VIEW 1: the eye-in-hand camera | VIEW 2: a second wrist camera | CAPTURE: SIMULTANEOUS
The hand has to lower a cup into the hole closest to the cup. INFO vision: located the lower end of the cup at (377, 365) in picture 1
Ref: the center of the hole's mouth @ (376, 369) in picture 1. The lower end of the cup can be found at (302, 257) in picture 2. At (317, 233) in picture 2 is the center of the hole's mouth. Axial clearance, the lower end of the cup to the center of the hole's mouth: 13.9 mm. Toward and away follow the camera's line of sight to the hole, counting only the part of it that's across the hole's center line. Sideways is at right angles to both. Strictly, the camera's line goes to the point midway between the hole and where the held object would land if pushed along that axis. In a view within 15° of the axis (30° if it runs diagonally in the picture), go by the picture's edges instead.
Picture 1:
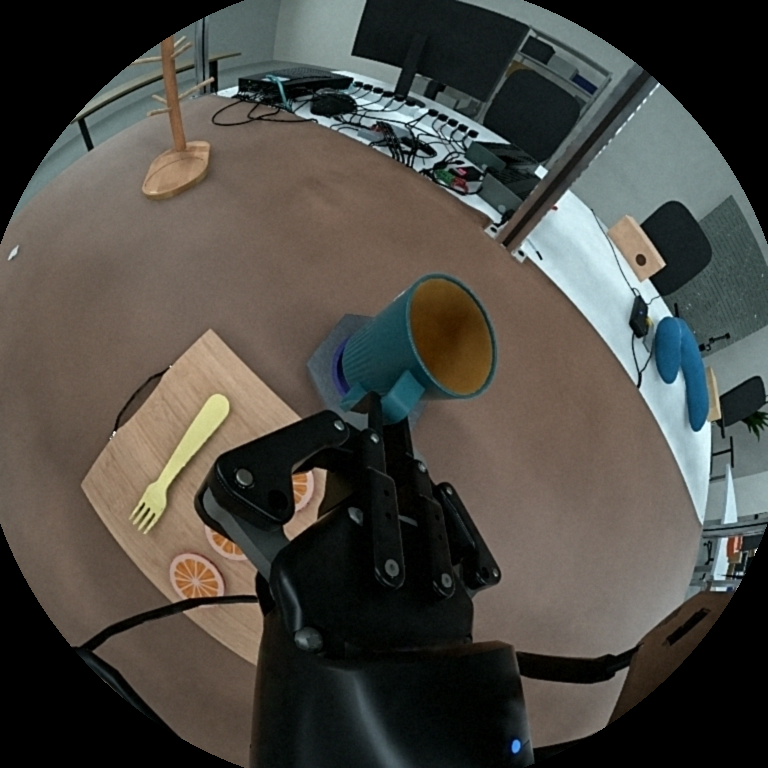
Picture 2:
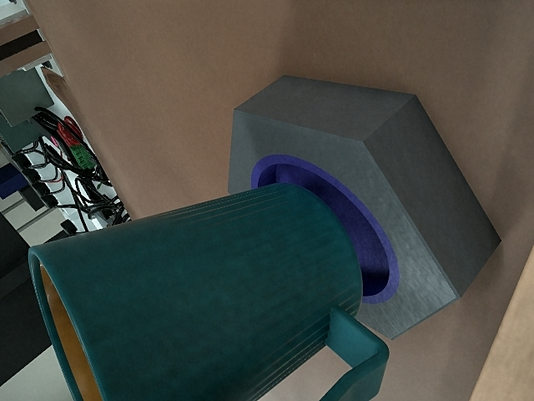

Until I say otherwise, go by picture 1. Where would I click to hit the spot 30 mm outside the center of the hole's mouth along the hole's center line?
(384, 357)

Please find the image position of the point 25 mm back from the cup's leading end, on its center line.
(393, 359)

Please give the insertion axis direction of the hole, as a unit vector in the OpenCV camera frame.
[-0.24, 0.30, 0.92]

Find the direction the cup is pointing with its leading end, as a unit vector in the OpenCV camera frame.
[-0.53, 0.16, 0.83]

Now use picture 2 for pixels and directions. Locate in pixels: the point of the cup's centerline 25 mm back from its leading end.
(257, 279)

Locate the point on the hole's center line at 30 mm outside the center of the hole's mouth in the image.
(272, 276)

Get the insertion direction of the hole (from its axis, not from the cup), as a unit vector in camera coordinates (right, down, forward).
[0.68, -0.58, 0.44]

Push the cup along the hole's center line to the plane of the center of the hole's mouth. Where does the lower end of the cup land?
(322, 237)

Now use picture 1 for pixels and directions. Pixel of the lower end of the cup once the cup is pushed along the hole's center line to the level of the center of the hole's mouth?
(373, 371)

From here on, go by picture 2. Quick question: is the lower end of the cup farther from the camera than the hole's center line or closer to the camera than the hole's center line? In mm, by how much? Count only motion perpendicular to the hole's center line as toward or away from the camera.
0.5 mm closer

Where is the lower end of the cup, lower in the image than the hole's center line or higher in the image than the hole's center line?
Lower

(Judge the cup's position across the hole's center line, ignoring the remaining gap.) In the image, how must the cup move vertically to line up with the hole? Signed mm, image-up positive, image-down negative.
+3.2 mm

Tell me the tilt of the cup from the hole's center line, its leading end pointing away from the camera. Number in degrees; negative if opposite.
13

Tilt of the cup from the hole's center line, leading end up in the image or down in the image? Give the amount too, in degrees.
15° down

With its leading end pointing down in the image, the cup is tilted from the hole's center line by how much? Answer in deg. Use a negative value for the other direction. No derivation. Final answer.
15

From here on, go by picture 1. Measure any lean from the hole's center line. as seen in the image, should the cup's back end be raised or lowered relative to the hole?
it should be raised.
